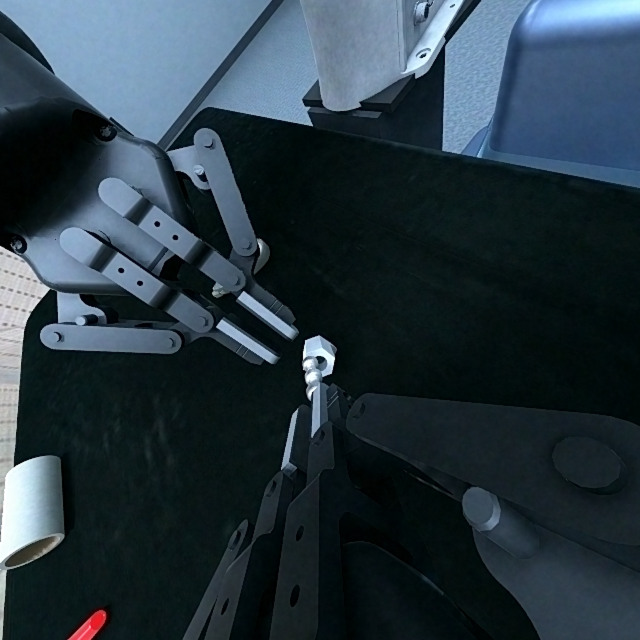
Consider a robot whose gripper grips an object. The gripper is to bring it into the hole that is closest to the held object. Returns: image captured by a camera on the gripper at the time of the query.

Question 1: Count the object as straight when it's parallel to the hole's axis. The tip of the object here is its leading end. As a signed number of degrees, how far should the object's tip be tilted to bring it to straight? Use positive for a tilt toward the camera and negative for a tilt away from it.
-9°

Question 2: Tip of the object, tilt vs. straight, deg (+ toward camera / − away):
9°

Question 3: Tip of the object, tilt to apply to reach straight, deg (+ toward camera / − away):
-9°

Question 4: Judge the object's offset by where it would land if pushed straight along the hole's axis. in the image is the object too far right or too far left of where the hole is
too far left

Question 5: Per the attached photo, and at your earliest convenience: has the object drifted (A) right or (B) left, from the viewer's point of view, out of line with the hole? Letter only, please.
B

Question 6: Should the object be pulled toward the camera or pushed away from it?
pushed

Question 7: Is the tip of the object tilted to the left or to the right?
The tip is tilted to the left.

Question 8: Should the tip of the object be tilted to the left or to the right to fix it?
The tip should be tilted to the right.

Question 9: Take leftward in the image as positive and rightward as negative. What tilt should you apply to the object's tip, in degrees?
-4°
